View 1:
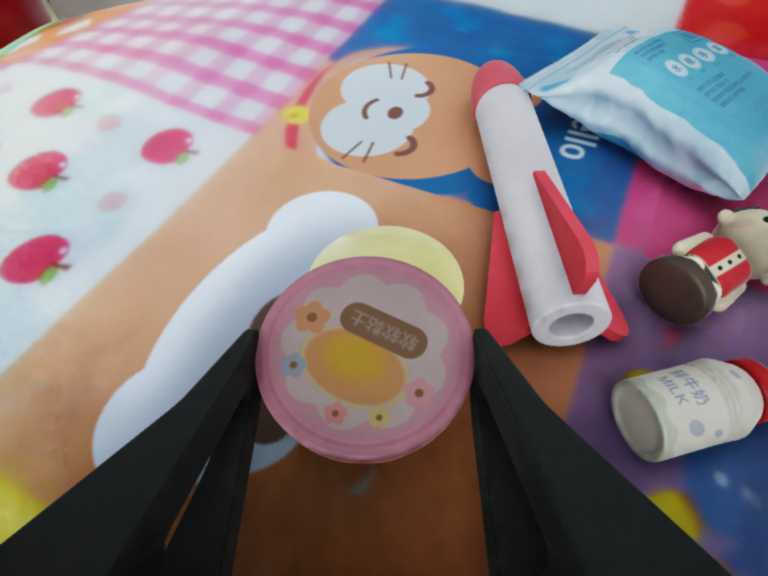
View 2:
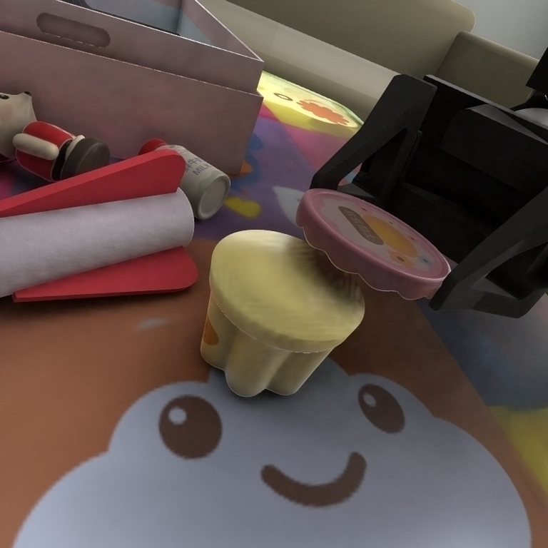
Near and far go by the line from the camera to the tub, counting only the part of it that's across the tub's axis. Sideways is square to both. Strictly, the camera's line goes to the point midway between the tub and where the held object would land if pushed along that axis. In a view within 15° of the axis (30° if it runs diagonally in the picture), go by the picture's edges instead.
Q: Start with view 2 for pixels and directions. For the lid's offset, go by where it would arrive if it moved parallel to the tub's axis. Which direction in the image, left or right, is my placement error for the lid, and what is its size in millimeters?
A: Right, 18 mm

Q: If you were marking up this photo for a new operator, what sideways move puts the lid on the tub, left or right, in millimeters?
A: Left, 18 mm

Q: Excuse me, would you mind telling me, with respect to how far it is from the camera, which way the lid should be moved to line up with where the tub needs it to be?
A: Nearer the camera

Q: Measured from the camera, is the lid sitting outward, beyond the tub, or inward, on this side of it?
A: Outward

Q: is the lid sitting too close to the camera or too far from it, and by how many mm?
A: too far from the camera, 28 mm

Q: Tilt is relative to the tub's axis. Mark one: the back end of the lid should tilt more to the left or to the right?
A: left

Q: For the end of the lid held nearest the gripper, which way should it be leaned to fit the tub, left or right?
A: left

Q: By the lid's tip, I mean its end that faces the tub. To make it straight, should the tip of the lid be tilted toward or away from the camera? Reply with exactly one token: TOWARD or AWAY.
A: AWAY

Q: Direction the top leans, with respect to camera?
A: Away from the camera.
